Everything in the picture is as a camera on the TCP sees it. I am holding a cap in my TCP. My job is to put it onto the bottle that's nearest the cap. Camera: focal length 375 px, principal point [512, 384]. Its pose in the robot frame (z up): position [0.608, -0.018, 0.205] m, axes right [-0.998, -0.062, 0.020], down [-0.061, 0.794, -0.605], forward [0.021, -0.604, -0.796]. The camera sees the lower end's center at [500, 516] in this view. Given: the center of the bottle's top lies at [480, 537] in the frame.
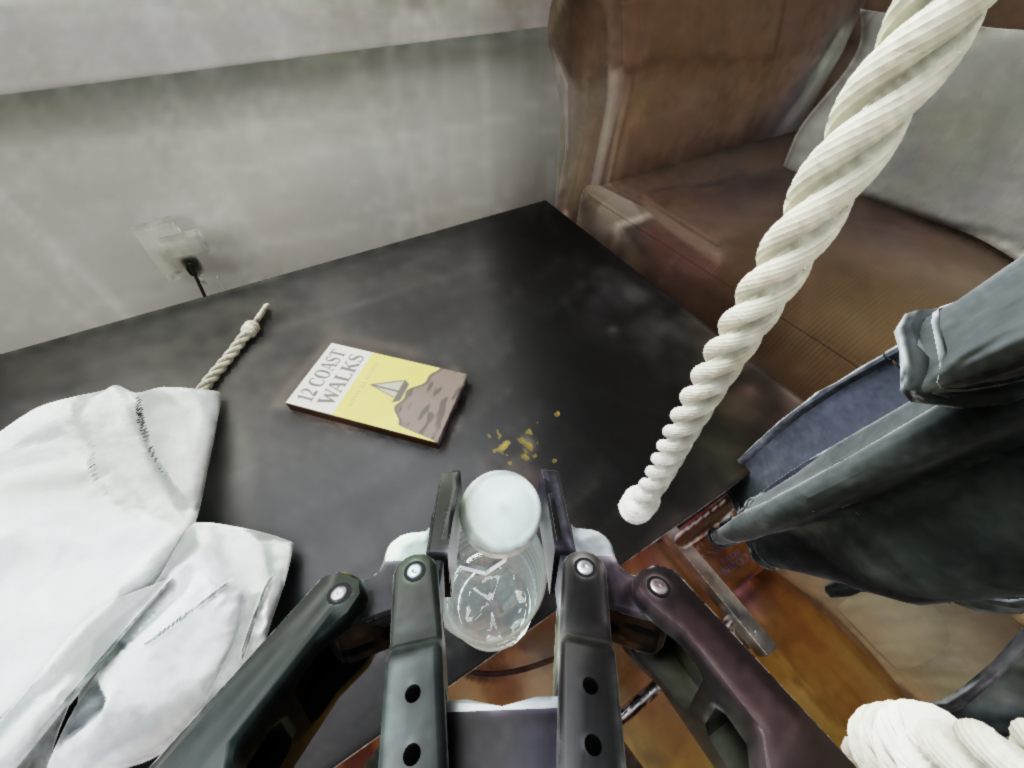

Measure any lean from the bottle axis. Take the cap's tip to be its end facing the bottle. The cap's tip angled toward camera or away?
away

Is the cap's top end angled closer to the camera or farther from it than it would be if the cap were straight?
It's angled closer to the camera.

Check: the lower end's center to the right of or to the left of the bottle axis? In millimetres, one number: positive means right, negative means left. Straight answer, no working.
8.2

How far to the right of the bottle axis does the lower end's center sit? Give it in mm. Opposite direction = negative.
8.2
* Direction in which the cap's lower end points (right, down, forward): [-0.01, 0.53, 0.85]

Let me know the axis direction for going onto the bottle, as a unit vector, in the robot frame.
[0.00, 0.00, -1.00]
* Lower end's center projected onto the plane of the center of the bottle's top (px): [500, 522]

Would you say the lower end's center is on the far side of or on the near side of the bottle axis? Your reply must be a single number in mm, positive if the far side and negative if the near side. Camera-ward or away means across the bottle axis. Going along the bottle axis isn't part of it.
4.7

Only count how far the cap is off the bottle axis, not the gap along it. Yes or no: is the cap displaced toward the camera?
No

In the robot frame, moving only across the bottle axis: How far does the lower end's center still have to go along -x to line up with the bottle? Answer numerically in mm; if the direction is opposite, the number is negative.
-7.3
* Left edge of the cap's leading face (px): [461, 521]
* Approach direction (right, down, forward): [-0.02, 0.60, 0.80]
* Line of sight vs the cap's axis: 13 deg

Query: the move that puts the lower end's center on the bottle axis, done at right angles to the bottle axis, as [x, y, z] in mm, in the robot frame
[7.3, 6.1, 0.0]
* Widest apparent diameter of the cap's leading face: 80 px
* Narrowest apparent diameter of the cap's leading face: 77 px
